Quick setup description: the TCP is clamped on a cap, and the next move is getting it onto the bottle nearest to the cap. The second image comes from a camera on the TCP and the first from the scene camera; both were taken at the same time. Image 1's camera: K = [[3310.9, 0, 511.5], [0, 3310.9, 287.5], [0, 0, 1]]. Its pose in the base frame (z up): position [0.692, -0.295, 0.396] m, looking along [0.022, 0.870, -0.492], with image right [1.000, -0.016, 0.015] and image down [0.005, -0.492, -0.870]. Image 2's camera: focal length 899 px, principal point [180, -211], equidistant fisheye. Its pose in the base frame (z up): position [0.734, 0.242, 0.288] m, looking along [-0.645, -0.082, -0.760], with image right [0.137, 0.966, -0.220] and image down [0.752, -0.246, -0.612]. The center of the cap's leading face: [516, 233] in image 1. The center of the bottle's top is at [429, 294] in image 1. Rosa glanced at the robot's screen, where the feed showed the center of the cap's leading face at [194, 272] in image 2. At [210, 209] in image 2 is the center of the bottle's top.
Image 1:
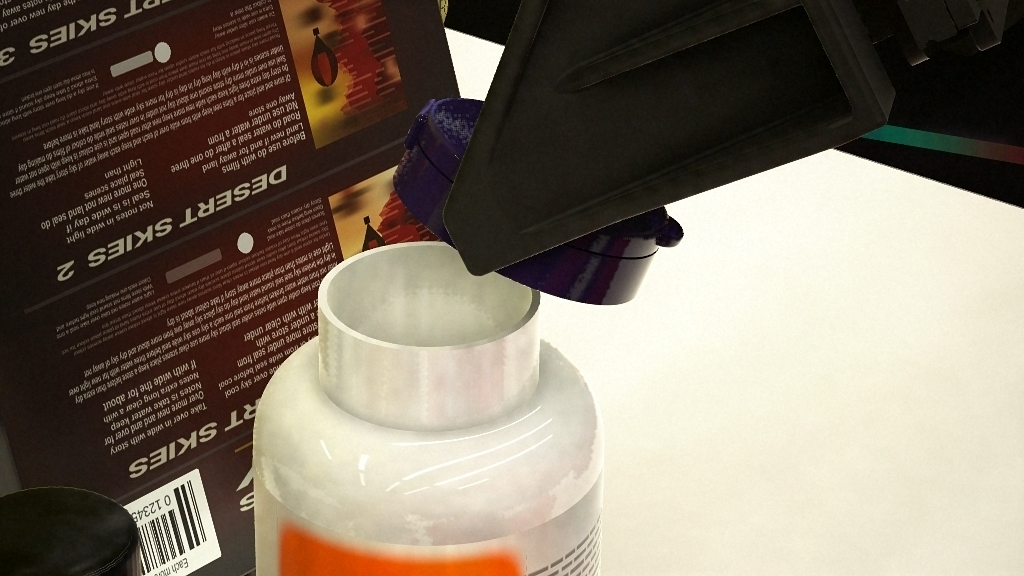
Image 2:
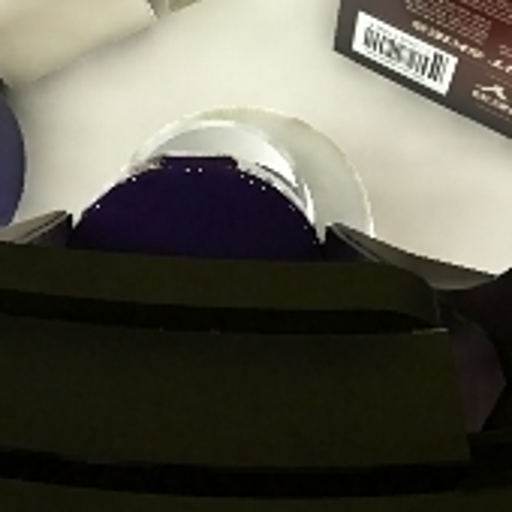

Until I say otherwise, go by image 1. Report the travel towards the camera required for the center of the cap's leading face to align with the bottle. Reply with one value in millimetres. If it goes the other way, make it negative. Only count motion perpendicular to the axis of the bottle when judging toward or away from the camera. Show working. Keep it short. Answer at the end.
Image 1: leading end at [516, 233], bottle at [429, 294]
Image 2: leading end at [194, 272], bottle at [210, 209]
Let g be the gap along the axis, d the offset away from image 1's camera, and s the offset to the right in image 1
s ≈ 15.1 mm
In image 1 it looks 10.8 mm out along the axis: 0.87 g + 0.49 d - 0.01 s = 10.8
In image 2 it looks -10.4 mm across the axis (right is positive): 0.83 d - 0.56 s = -10.4
Solving: g = 13.9 mm, d = -2.3 mm
Answer: -2.3
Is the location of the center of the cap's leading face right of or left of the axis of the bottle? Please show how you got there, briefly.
Leading end at [516, 233], bottle at [429, 294]
Gap along the axis ≈ 13.8 mm
Pushed straight on, it lands at [514, 302]
Its miss has a component of 85.8 px right
Scale that way ≈ 5.68 px/mm
Offset = 85.8 / 5.68 = 15.1 mm
Answer: right
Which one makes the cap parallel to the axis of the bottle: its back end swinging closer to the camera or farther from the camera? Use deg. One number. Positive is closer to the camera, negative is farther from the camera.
8
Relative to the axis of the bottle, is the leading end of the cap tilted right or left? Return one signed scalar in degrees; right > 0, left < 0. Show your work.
Leading end at [516, 233]
10 mm back along its center line: [540, 184]
If it were straight, that would be at [517, 182]
The difference has a component of 23.7 px right
At about 5.79 px/mm, that's 23.7 / 5.79 = 4.1 mm
Its back end leans asin(4.1 / 10) = 24° that way, so its leading end points left
Answer: -24
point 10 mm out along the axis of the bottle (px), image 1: [429, 245]
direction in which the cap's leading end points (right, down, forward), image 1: [-0.42, 0.84, 0.33]
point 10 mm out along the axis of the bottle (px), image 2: [200, 199]
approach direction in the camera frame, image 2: [0.22, 0.61, 0.76]
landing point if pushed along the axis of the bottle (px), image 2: [209, 281]
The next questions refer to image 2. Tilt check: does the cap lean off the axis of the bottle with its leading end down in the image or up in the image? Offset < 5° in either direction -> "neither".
up
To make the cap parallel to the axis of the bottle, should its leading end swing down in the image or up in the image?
down
